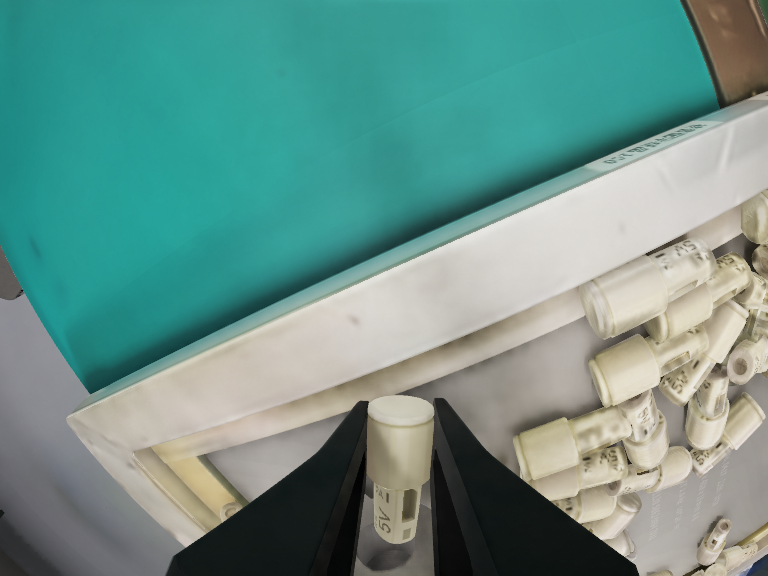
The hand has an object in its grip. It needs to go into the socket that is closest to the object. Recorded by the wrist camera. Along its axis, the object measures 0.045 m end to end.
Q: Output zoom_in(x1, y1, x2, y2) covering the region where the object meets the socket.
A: zoom_in(270, 326, 520, 576)
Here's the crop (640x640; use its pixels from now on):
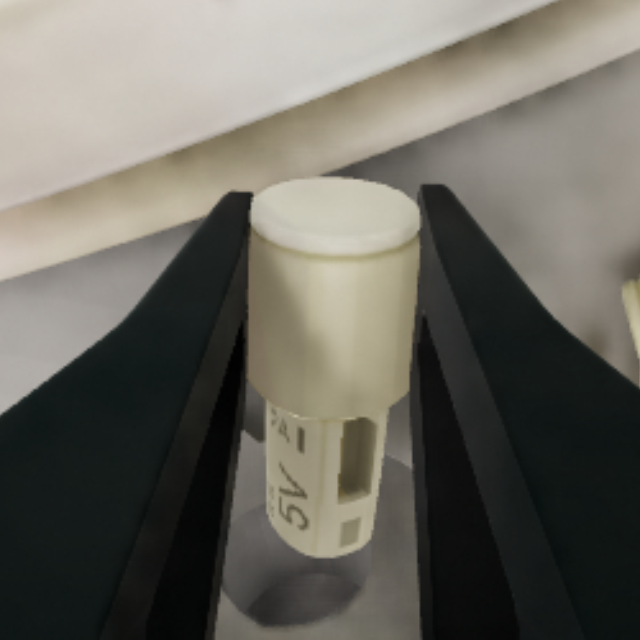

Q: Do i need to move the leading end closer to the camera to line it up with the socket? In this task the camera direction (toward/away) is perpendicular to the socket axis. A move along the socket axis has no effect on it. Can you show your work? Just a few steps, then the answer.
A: Leading end at (319, 524), socket at (289, 560)
Gap along the axis ≈ 14.7 mm
Pushed straight in, it lands at (332, 580)
Its miss has a component of 29.6 px closer to the camera
Scale that way ≈ 5.85 px/mm
Offset = 29.6 / 5.85 = 5.1 mm
=> No

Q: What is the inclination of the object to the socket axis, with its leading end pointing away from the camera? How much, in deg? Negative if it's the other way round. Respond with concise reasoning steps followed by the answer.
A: Leading end at (319, 524)
30 mm back along its center line: (330, 321)
If it were straight, that would be at (285, 371)
The difference has a component of 49.3 px farther from the camera
At about 6.39 px/mm, that's 49.3 / 6.39 = 7.7 mm
Its tail end leans asin(7.7 / 30) = 15° that way, so its leading end points closer to the camera
=> -15

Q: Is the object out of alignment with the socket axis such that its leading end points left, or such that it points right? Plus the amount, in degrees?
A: 12° left

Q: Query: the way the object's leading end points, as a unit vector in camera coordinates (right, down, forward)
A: [-0.03, 1.00, 0.07]

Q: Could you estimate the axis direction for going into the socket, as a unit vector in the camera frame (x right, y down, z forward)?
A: [0.14, 0.93, 0.35]
